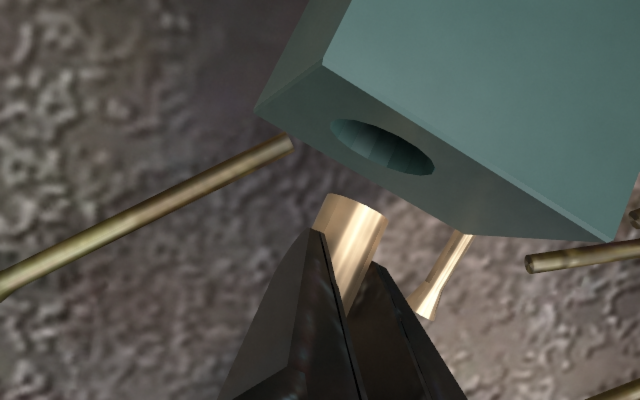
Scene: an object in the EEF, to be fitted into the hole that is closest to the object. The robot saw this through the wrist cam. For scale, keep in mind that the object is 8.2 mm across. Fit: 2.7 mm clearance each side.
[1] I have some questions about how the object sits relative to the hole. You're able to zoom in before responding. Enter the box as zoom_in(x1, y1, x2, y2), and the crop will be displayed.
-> zoom_in(310, 90, 530, 310)
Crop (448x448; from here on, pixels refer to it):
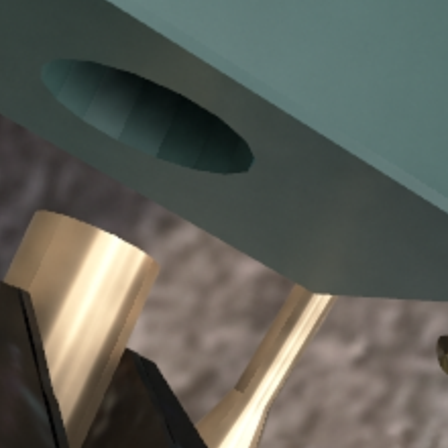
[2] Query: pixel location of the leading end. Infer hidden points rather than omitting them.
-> [97, 241]
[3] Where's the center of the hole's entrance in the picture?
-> [145, 119]
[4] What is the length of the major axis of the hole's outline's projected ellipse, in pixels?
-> 232 px
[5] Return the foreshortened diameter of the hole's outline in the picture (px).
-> 68 px
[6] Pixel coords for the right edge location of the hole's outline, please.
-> [252, 168]
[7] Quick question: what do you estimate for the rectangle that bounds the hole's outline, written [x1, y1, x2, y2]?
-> [41, 58, 255, 174]
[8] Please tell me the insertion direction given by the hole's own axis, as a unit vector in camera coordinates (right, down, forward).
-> [0.43, -0.89, 0.17]
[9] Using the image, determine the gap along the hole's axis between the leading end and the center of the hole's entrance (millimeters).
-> 7.5 mm
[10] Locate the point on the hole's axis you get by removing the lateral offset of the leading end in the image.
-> [93, 230]
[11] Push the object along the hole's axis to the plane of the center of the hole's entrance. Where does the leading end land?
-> [147, 133]
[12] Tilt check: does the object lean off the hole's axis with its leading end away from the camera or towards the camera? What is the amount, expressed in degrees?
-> towards, 1.1°
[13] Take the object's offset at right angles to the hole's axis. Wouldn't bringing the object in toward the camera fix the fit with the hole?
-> Yes
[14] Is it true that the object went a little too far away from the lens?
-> Yes
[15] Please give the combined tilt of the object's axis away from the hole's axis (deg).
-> 1.2°
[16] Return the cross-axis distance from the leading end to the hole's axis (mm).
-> 2.5 mm
